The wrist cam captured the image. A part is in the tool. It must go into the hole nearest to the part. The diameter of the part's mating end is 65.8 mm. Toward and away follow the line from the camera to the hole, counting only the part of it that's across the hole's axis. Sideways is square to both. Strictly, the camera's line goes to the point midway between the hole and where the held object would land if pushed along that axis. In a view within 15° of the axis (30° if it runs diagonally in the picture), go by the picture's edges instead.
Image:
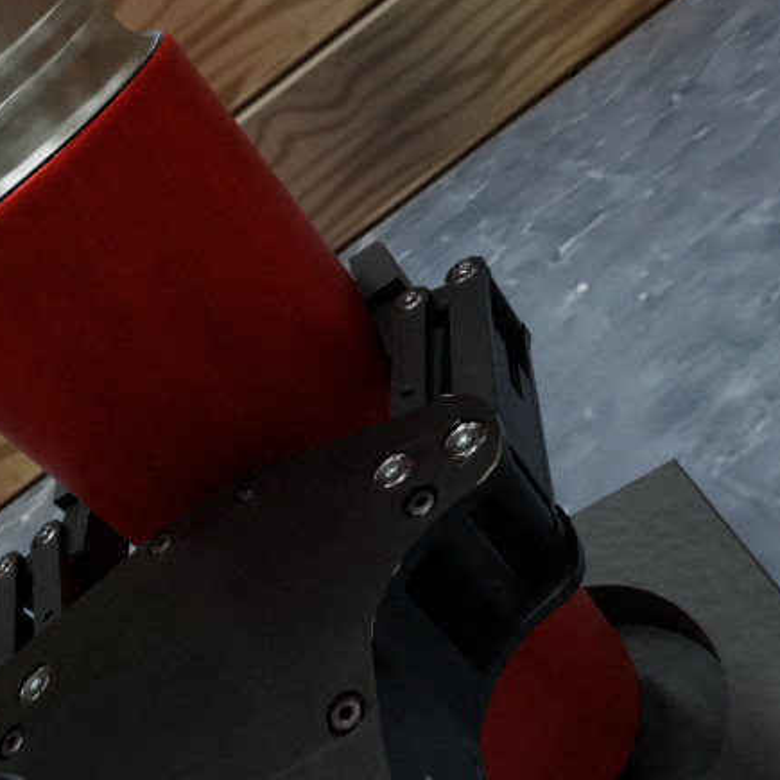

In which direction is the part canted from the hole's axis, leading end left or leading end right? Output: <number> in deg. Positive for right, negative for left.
+1
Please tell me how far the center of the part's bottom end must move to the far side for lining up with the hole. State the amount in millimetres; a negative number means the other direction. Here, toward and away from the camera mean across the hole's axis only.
-8.6
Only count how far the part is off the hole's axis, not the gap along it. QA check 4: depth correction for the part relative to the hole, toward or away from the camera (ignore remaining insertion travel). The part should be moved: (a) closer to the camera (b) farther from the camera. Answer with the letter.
a
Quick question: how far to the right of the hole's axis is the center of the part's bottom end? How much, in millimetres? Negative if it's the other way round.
-17.3
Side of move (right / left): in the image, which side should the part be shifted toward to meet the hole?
Right
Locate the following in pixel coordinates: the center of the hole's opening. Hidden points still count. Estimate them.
[594, 694]
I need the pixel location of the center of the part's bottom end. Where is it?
[523, 708]
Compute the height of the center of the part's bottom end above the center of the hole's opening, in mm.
3.0
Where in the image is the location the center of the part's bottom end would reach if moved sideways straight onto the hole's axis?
[590, 689]
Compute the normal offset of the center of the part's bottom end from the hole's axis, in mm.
19.3
